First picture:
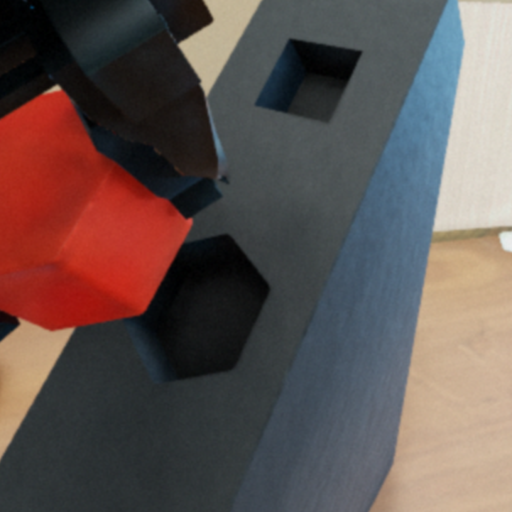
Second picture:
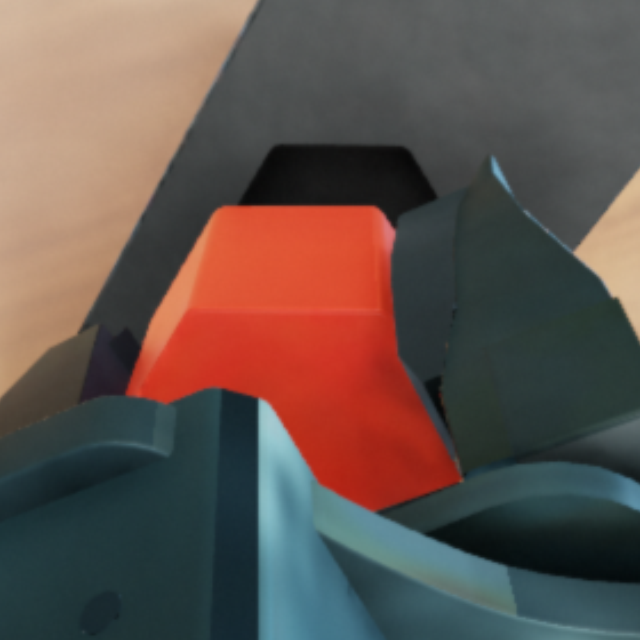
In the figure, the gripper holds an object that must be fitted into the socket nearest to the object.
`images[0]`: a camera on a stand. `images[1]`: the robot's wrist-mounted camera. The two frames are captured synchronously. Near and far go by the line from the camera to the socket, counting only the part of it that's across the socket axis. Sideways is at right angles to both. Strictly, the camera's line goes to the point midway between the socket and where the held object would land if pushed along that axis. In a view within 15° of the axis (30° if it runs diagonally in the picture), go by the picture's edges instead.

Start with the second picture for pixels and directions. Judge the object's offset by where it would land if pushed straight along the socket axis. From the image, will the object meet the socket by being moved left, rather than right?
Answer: No
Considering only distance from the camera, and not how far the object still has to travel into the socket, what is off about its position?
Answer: It is too close to the camera
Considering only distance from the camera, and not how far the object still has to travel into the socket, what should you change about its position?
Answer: Move it farther from the camera
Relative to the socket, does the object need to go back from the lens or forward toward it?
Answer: Back from the lens, 2.7 mm.
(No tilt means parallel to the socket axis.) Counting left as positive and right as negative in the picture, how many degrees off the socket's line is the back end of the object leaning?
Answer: -4°
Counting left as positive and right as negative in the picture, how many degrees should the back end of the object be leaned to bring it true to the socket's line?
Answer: 4°
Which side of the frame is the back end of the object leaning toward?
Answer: Right
